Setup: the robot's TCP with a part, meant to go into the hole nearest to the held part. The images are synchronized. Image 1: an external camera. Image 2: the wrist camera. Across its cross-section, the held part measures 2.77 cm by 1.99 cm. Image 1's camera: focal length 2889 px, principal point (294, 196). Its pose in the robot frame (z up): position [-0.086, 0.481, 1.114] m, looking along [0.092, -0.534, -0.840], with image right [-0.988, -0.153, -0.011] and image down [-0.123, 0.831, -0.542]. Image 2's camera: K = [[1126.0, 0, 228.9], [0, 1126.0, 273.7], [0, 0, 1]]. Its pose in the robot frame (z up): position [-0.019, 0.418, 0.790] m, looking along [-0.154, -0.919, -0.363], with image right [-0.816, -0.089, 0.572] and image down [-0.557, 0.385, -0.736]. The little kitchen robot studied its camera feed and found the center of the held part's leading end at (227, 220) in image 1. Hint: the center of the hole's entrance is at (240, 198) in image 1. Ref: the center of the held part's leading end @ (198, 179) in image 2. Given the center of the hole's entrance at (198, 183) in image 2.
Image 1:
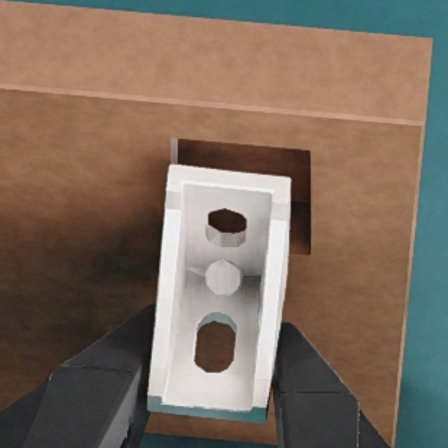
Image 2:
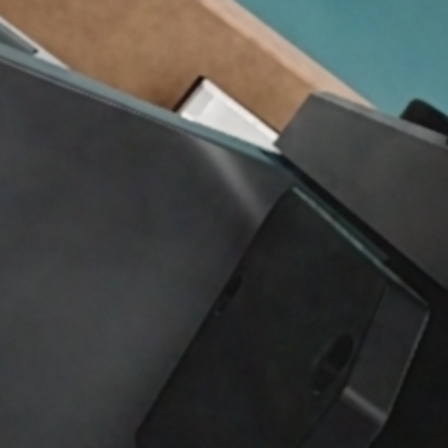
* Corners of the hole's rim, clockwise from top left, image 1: (166, 137), (314, 150), (310, 255), (170, 242)
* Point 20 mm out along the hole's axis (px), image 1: (226, 306)
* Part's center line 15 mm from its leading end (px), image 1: (217, 301)
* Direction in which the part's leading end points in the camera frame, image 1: [0.10, -0.83, 0.56]
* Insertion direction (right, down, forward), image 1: [0.10, -0.84, 0.54]
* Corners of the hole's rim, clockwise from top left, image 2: (196, 71), (308, 153), (200, 287), (91, 213)
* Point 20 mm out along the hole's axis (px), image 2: (189, 228)
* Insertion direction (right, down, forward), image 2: [0.04, -0.42, 0.91]
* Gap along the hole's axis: 6 mm
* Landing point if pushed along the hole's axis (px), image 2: (201, 167)
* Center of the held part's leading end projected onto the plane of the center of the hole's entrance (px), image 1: (231, 188)
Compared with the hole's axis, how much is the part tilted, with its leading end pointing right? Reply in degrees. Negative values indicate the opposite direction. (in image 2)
-1
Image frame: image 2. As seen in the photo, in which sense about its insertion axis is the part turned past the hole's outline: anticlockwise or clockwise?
clockwise
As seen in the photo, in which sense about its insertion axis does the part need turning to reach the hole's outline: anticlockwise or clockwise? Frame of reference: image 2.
anticlockwise
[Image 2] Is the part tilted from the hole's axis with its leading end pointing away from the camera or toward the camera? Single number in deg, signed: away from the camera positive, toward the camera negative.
1
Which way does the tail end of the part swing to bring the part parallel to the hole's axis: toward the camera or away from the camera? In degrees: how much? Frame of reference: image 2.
Away, 1 deg
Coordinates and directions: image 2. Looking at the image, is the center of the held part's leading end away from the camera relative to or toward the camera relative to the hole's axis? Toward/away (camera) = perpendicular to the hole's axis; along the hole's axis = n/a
Toward
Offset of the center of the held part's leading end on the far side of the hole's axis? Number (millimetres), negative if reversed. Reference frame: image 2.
-3
